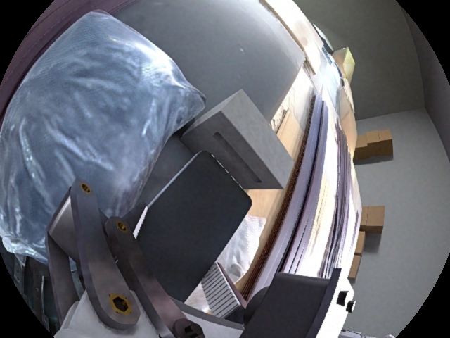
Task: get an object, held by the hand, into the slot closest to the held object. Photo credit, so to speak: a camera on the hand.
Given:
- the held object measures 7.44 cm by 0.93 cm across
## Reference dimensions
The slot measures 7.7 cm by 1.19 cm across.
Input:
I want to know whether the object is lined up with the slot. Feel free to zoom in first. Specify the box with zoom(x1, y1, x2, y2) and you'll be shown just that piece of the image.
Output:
zoom(100, 70, 310, 280)
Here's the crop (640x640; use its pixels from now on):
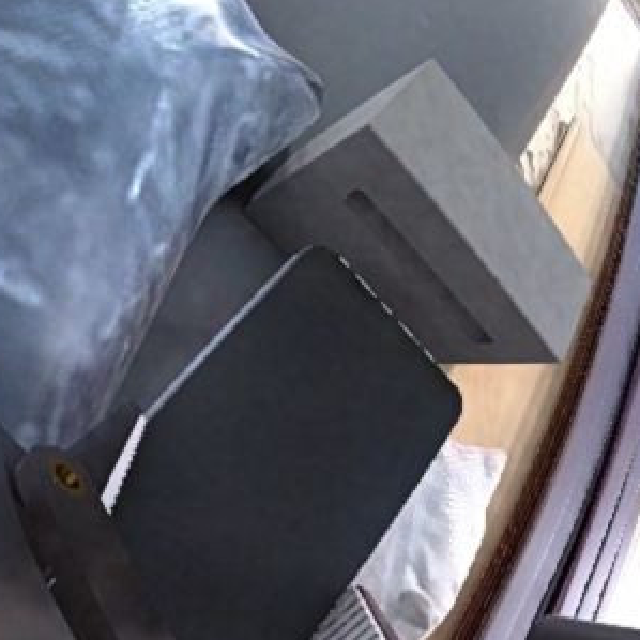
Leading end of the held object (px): [394, 324]
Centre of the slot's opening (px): [423, 274]
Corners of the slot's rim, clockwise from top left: [339, 197], [359, 187], [495, 343], [472, 344]
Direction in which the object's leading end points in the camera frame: [0.54, -0.67, 0.51]
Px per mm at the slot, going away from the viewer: 1.5
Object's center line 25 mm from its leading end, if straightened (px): [354, 389]
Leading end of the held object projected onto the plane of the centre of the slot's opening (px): [428, 270]
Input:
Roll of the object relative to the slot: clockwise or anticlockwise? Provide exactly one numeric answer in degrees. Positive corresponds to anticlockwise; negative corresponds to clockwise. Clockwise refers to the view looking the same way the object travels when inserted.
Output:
7
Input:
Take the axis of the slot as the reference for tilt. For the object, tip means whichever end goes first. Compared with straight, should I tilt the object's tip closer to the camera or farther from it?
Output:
Closer to the camera.
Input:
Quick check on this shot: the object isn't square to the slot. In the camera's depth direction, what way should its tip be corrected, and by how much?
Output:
Toward the camera, 4°
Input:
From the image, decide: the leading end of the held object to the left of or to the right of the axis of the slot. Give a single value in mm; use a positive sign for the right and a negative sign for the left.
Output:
0.8
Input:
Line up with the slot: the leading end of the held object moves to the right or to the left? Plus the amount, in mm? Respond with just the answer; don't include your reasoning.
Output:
Left, 0.8 mm
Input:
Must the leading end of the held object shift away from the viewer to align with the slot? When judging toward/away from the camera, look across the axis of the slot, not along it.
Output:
Yes
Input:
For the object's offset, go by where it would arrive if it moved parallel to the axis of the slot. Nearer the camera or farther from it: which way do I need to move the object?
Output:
Farther from it.
